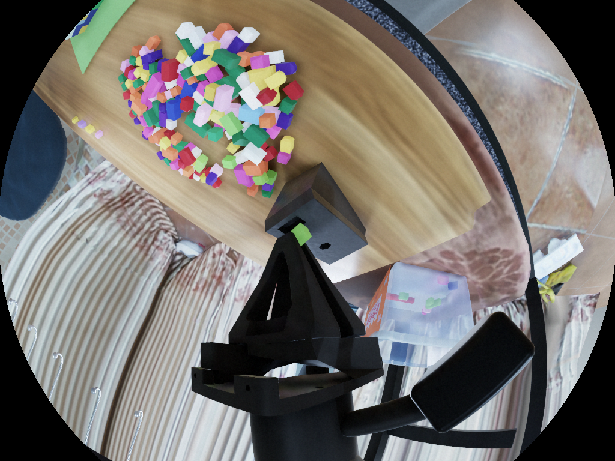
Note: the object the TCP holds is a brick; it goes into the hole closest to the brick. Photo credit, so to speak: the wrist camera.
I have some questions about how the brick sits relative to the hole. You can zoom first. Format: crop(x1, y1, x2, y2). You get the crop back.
crop(240, 190, 340, 290)
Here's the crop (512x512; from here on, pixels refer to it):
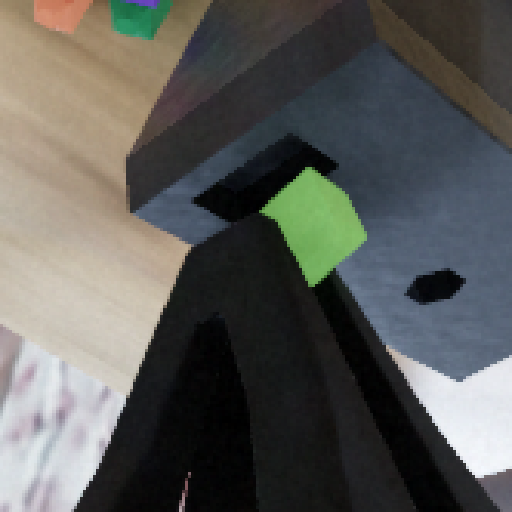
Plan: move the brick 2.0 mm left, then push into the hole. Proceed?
No. Swing the brick's back end 9° left and 10° away from the camera, pivoting on its leading end. Then make that move, and slide it straight in.
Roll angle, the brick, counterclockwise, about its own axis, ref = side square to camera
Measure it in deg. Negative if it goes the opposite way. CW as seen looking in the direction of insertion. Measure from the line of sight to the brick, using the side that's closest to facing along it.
26
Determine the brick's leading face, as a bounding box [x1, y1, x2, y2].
[225, 166, 345, 266]
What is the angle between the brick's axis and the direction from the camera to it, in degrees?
44°
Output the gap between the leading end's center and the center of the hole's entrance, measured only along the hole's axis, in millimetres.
6.8 mm
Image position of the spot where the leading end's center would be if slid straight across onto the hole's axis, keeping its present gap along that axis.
[271, 221]
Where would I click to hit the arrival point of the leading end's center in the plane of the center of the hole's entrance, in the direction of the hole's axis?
[278, 180]
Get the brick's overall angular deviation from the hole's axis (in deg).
14°
